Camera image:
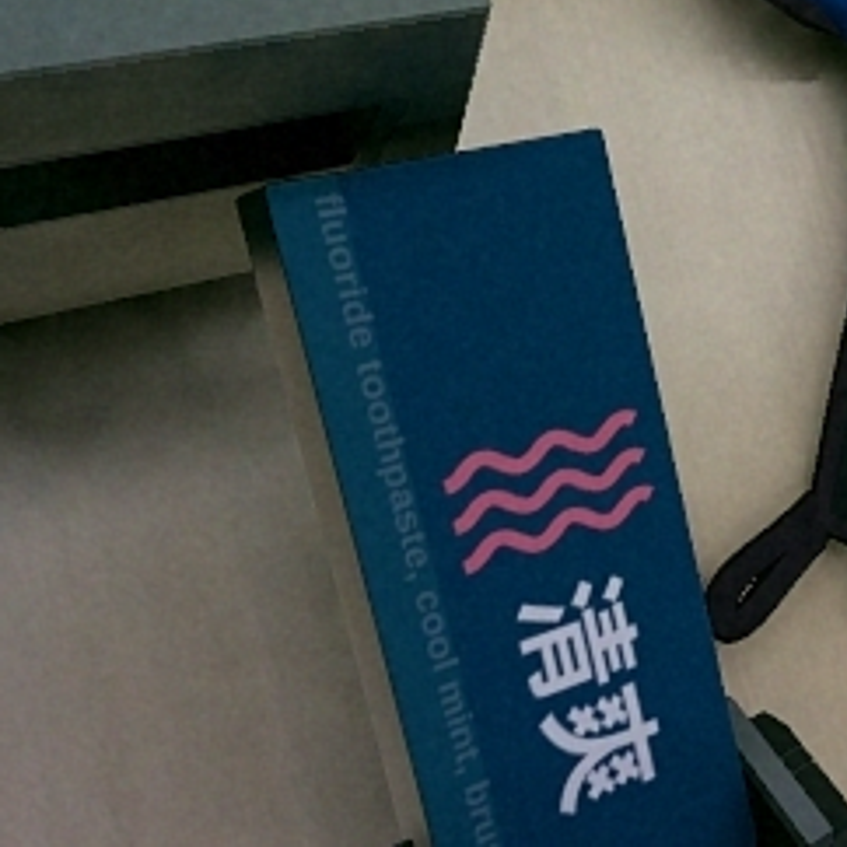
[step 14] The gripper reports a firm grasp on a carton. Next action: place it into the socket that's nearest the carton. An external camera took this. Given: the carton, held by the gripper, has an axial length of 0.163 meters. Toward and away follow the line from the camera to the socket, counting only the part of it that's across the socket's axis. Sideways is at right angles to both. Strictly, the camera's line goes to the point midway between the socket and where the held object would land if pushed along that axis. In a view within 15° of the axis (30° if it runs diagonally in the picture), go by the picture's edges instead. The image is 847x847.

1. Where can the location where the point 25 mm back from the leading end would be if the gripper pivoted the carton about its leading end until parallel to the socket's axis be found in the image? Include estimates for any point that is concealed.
[458, 303]
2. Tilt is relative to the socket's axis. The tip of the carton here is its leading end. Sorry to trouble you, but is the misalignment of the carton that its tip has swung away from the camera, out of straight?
No
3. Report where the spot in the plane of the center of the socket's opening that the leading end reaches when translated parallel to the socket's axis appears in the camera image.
[410, 135]
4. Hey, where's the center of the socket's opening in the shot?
[183, 168]
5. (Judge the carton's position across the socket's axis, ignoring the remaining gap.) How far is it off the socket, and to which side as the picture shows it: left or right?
33.4 mm to the right
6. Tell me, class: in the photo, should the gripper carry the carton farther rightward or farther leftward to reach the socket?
It should carry it farther leftward.
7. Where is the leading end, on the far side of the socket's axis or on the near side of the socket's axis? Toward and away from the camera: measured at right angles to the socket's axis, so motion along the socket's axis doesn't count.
Far side
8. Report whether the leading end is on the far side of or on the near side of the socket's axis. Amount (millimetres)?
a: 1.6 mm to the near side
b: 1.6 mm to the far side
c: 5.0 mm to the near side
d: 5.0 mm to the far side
d
